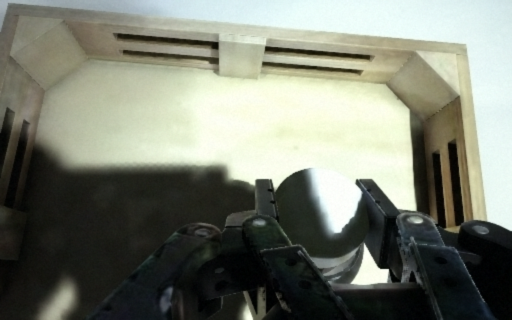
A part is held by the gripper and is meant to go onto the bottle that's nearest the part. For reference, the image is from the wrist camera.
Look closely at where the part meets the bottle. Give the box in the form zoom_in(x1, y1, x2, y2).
zoom_in(240, 150, 410, 320)
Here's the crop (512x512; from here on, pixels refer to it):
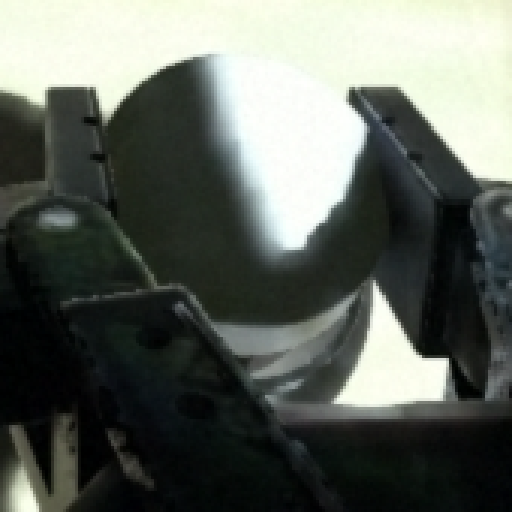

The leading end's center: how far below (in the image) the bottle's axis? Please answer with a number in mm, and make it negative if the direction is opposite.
-6.8

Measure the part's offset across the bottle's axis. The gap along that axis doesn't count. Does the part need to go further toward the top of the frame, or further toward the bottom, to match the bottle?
Further toward the bottom

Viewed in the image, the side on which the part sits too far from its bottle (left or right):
Left

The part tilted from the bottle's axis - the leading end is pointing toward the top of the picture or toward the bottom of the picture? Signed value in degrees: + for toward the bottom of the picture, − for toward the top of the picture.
15

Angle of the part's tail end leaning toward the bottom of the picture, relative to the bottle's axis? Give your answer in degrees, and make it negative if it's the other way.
-15
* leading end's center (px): (230, 213)
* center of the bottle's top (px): (250, 267)
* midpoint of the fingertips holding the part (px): (217, 147)
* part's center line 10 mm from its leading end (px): (242, 184)
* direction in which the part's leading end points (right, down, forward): [-0.02, 0.52, 0.86]
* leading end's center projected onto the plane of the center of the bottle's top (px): (217, 220)
